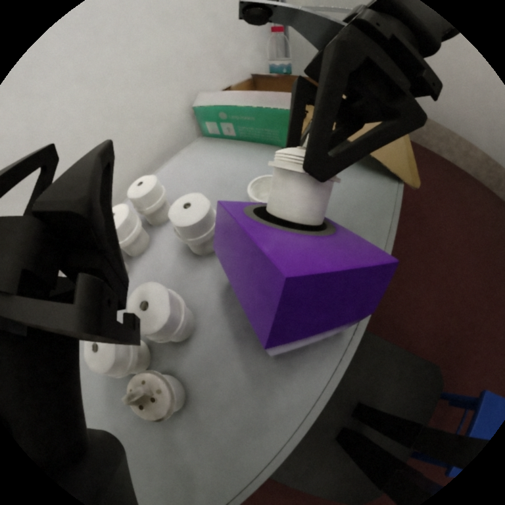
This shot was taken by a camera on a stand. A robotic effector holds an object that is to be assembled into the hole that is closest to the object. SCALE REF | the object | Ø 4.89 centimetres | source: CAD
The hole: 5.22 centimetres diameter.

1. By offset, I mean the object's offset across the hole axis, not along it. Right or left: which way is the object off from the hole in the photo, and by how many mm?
Right, 2 mm
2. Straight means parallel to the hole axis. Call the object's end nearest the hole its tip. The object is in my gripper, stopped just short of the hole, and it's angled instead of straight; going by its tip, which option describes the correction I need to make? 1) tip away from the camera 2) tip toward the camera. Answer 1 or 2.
1
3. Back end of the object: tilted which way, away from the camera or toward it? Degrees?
Away from the camera, 1.6°
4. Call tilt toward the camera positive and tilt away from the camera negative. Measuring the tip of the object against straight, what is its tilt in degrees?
+1.6°
